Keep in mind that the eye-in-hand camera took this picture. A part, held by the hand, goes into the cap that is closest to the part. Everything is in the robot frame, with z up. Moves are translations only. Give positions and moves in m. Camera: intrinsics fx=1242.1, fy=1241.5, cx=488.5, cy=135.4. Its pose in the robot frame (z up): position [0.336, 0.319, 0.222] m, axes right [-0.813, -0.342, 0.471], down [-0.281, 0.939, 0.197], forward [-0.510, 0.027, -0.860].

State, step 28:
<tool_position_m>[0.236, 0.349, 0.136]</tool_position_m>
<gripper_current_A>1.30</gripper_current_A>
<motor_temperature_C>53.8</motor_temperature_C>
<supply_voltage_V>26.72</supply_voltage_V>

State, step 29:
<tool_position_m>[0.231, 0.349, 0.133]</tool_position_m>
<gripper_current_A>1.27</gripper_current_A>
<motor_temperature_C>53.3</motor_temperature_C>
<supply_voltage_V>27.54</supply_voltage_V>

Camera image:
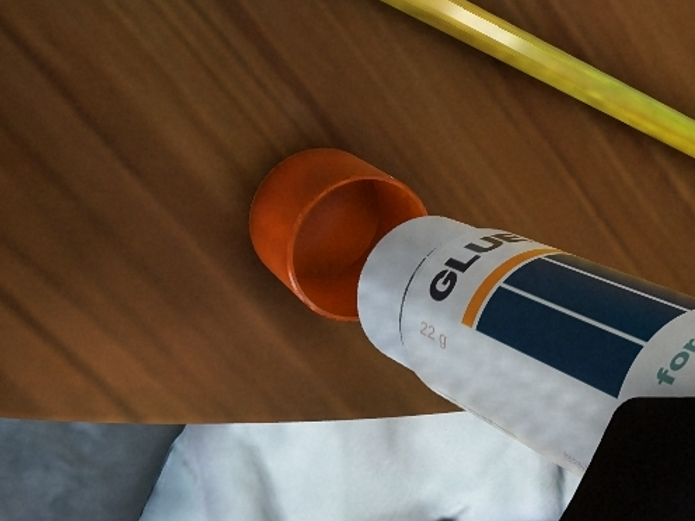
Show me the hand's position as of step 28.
[0.236, 0.349, 0.136]
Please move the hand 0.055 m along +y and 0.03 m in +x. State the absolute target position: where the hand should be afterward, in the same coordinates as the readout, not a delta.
[0.261, 0.404, 0.133]
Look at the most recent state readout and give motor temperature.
53.3 C
